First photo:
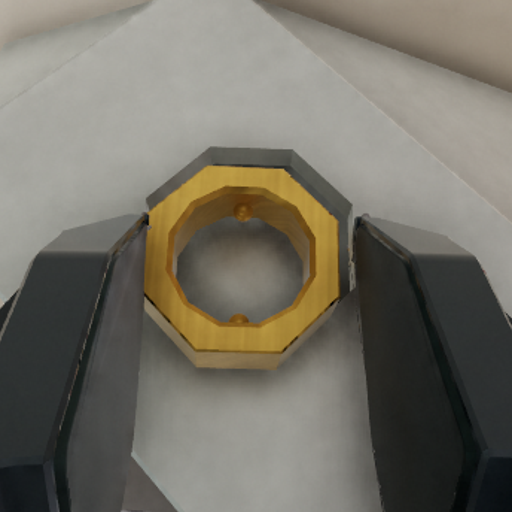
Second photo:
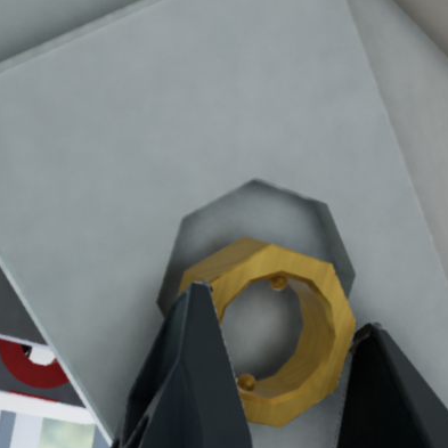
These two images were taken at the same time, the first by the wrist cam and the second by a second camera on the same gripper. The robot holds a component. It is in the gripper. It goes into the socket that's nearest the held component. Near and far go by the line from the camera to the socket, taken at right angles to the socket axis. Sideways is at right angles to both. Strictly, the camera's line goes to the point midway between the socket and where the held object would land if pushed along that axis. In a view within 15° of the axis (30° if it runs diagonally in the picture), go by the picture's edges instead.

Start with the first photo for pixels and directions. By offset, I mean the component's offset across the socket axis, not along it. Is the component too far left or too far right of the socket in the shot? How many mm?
Left, 1.3 mm
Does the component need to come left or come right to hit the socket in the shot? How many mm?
Right, 1.3 mm
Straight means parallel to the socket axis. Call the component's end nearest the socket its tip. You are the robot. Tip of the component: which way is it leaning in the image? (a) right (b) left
b
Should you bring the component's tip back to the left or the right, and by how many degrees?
The right, 2°
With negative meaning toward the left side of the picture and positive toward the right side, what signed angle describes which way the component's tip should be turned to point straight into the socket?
+2°
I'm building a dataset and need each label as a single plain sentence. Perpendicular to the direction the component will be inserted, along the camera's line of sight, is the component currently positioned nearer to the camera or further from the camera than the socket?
It is positioned nearer to the camera.
